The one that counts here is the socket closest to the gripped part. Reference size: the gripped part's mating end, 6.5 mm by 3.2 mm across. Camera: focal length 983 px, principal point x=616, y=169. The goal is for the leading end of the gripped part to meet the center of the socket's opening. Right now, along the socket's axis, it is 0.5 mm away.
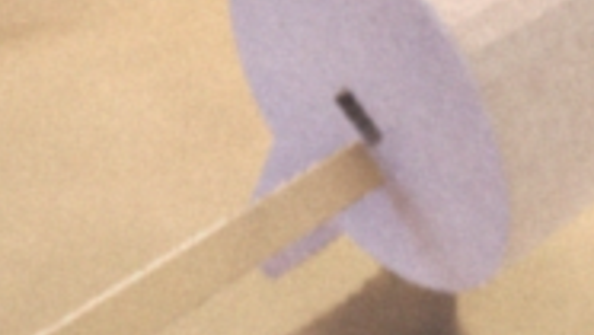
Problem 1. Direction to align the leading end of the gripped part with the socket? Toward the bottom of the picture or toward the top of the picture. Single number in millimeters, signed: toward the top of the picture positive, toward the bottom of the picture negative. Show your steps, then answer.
Leading end at x=369, y=161, socket at x=358, y=117
Gap along the axis ≈ 0.5 mm
Pushed straight in, it lands at x=372, y=159
Its miss has a component of 43.1 px toward the bottom of the picture
Scale that way ≈ 8.94 px/mm
Offset = 43.1 / 8.94 = 4.8 mm
Answer: 4.8
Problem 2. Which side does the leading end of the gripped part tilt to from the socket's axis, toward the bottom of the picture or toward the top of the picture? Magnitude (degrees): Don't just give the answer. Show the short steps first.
Leading end at x=369, y=161
20 mm back along its center line: x=215, y=263
If it were straight, that would be at x=214, y=254
The difference has a component of 8.8 px toward the bottom of the picture
At about 9.83 px/mm, that's 8.8 / 9.83 = 0.9 mm
Its rear end leans asin(0.9 / 20) = 3° that way, so its leading end points toward the top of the picture
Answer: up, 3 deg
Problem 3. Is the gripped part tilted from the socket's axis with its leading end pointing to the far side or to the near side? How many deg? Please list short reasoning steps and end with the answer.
If it were straight, the gripped part would be seen about 64° from end-on
It's seen about 69° from end-on
Its rear end leans 69 - 64 = 5° to the far side, so its leading end points to the near side
Answer: near side, 5 deg
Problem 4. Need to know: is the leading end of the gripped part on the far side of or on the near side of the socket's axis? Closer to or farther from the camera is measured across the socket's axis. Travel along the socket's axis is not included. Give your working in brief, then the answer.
Leading end at x=369, y=161, socket at x=358, y=117
Gap along the axis ≈ 0.5 mm
Pushed straight in, it lands at x=372, y=159
Its miss has a component of 10.9 px to the far side
Scale that way ≈ 4.09 px/mm
Offset = 10.9 / 4.09 = 2.7 mm
Answer: far side
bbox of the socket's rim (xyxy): [334, 83, 384, 150]
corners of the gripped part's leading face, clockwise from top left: x=349, y=142, x=358, y=137, x=388, y=181, x=379, y=185
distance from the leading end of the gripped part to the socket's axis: 5.5 mm
